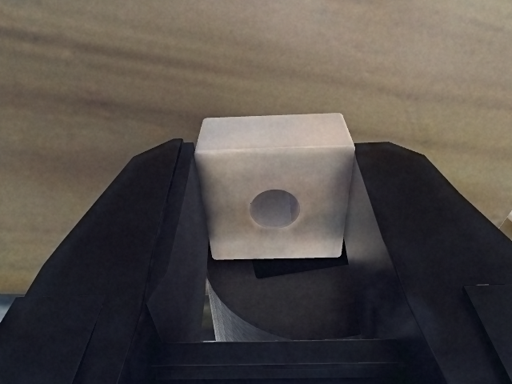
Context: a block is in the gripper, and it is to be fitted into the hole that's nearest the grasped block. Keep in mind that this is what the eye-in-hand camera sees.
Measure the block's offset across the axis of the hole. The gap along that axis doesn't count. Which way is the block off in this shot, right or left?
It's off to the left.

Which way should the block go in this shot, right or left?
It should go right.

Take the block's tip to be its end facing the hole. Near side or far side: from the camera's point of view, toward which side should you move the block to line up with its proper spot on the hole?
Far side

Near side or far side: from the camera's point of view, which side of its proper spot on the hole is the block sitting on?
Near side

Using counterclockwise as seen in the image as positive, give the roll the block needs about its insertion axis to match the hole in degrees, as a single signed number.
11
